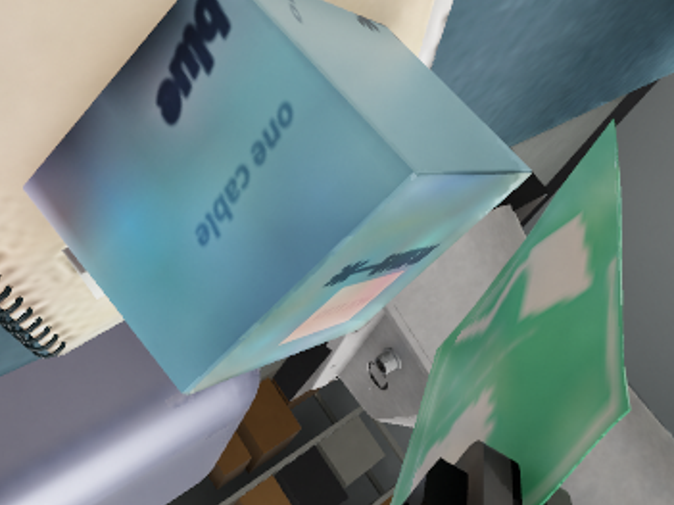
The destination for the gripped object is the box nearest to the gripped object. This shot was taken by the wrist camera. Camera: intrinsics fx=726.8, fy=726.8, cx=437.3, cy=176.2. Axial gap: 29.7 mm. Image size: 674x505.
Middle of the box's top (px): (381, 271)
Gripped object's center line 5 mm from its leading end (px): (489, 366)
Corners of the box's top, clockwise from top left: (181, 399), (420, 168), (535, 172), (358, 331)
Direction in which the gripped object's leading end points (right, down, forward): [-0.86, -0.50, -0.05]
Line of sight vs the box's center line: 77.8 degrees
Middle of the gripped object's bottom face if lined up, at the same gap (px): (454, 371)
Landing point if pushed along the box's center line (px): (388, 246)
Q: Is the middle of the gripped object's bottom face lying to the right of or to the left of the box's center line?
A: Right
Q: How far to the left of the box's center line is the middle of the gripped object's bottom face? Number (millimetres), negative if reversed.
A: -4.7
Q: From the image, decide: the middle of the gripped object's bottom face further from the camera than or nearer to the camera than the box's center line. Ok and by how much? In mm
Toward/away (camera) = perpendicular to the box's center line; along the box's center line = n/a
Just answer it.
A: Nearer, 16.4 mm
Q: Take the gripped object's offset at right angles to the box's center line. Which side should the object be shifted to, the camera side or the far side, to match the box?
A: The far side, 16.4 mm.
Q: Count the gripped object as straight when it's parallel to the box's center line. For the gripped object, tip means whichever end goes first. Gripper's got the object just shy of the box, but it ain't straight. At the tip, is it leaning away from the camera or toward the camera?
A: Toward
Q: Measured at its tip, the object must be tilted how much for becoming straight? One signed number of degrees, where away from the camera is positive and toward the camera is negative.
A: +15.8°
